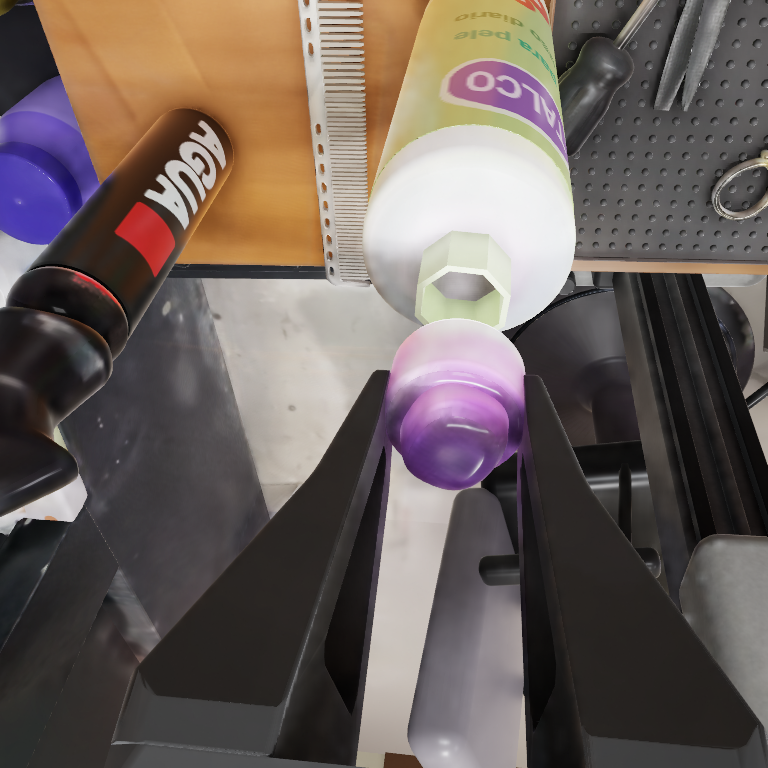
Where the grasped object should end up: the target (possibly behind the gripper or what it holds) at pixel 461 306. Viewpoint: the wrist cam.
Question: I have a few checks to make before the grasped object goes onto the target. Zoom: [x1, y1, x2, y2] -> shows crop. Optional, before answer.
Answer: [260, 200, 620, 560]
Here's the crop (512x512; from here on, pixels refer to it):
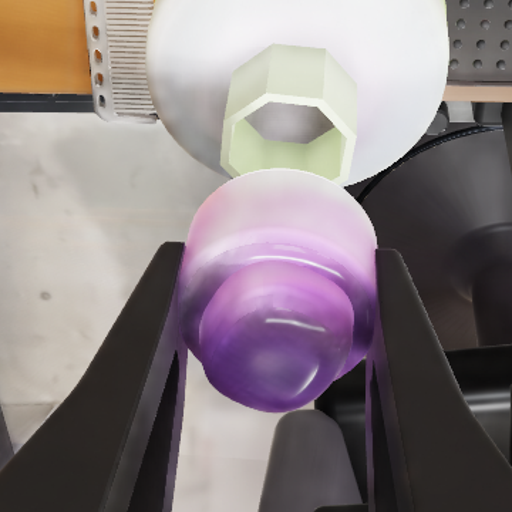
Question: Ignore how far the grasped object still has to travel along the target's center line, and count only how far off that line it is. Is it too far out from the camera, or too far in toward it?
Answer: Too far out from the camera, 3 mm.
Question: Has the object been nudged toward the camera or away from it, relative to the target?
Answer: Away from it
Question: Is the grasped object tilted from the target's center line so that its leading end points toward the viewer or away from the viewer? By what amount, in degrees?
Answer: 7° away
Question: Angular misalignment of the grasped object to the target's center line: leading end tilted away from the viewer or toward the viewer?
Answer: Away
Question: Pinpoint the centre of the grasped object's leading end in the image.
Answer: x=281, y=246
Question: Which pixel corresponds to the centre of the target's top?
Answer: x=286, y=151
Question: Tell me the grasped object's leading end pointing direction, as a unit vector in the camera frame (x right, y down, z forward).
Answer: [0.14, -0.58, 0.80]
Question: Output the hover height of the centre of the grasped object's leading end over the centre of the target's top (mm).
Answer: 20
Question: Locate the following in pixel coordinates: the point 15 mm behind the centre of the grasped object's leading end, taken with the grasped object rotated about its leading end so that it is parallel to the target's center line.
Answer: x=275, y=320
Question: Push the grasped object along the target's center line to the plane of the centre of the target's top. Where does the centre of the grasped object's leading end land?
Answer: x=288, y=164
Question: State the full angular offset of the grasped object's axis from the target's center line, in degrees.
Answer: 7
